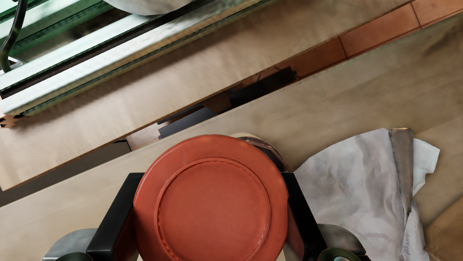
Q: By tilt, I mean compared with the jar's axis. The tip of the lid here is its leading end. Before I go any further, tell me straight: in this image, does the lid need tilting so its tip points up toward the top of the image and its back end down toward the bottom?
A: Yes

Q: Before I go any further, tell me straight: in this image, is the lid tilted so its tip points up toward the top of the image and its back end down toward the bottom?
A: No

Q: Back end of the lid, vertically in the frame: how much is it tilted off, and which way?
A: 3.7°, up

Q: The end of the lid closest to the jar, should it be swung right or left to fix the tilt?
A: It should be swung right.

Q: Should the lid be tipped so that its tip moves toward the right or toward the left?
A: Its tip should move toward the right.

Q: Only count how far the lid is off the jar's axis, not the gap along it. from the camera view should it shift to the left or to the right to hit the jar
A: to the right

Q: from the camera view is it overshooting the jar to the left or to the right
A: to the left

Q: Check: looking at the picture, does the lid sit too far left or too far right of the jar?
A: Too far left

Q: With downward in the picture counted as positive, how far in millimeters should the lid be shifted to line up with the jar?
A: +1.4 mm

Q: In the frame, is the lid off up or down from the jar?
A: up
